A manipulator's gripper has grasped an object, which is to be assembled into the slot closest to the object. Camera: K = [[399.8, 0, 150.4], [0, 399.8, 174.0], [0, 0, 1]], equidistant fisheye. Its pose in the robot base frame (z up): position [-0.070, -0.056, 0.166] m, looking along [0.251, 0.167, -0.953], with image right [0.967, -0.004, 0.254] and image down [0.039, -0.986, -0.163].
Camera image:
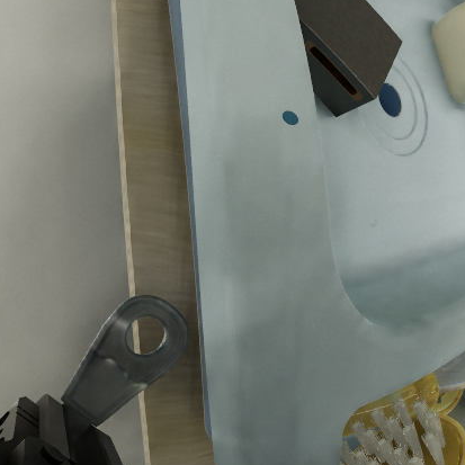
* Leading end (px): (172, 305)
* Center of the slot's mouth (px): (334, 71)
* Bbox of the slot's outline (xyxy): [308, 45, 358, 96]
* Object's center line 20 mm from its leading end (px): (130, 355)
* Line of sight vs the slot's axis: 45.4°

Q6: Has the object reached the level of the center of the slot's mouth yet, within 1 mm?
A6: No
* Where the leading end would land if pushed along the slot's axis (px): (328, 83)

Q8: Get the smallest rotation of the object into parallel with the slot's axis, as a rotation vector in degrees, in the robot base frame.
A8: [3, -3, 2]

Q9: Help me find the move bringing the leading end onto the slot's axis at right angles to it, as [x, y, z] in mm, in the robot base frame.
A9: [-2.5, 2.1, 7.0]

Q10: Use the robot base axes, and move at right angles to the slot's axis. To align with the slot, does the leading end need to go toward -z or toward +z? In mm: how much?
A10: 7.0 mm +z

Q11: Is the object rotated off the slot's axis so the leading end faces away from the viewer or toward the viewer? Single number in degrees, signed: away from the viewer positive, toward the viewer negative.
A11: 4.4

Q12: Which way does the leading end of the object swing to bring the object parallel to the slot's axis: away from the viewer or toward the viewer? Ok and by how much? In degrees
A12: 4.4° toward

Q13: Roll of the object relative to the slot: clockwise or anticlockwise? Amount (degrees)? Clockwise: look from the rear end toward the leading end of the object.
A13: 9.3° anticlockwise

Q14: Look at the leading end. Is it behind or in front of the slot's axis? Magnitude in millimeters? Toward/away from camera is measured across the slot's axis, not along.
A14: 7.7 mm behind

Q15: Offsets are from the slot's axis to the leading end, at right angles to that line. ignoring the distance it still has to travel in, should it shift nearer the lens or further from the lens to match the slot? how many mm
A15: nearer the lens, 7.7 mm

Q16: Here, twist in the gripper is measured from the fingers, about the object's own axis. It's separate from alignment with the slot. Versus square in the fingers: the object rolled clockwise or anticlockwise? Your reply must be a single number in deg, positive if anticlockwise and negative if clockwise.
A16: 10.5
